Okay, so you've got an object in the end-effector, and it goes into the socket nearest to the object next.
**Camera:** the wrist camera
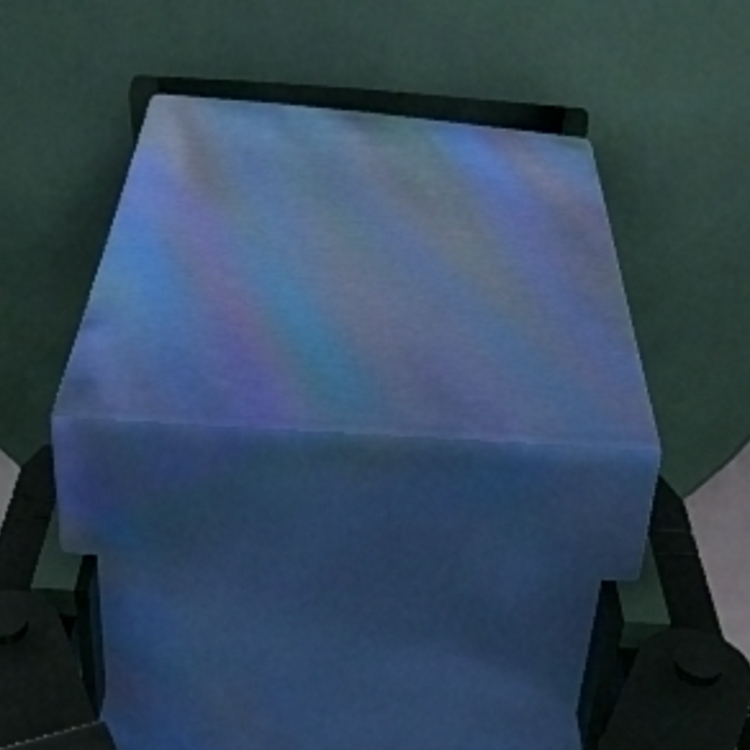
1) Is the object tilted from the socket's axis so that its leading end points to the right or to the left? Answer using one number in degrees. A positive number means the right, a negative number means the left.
-1.2
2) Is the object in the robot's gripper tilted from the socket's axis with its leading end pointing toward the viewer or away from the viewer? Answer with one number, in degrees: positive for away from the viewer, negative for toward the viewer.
5.3
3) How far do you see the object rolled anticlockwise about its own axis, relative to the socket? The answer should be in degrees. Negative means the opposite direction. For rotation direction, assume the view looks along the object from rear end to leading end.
-2.2
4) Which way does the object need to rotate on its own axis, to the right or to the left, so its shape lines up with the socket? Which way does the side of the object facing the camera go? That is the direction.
Left
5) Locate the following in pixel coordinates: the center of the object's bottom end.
(354, 307)
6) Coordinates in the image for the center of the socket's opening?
(350, 283)
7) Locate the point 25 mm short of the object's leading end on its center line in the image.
(353, 395)
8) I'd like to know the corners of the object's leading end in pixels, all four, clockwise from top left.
(151, 90), (605, 126), (527, 493), (144, 459)
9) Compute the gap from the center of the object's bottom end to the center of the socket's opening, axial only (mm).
6.4
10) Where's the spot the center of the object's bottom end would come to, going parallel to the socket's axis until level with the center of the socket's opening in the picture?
(355, 284)
